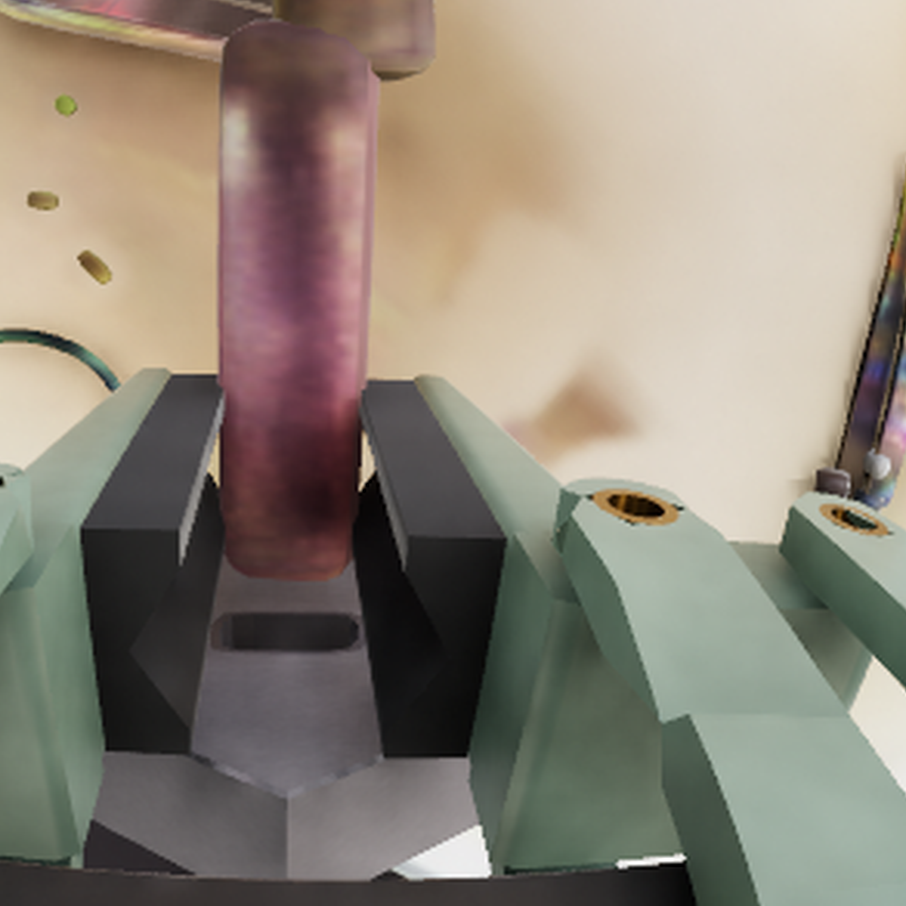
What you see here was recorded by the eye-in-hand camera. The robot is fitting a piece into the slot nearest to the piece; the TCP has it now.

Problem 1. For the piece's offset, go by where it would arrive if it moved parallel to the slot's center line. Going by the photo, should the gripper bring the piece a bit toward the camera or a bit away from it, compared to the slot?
A bit toward the camera, 4.9 mm.
